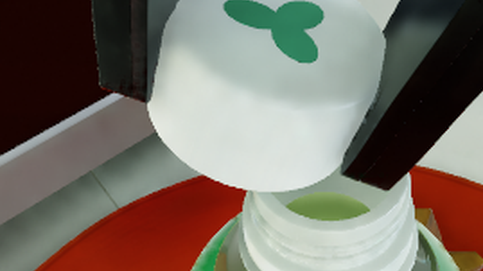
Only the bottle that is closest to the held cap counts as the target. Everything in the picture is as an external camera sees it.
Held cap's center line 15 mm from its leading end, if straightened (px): [241, 28]
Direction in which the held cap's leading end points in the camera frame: [-0.23, 0.61, 0.76]
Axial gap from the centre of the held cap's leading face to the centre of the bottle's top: 13.3 mm
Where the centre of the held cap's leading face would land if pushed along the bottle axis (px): [256, 169]
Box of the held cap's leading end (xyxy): [145, 42, 349, 195]
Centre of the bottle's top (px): [329, 166]
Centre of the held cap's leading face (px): [250, 111]
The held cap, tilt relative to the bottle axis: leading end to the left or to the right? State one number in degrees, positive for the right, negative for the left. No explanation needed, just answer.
-18
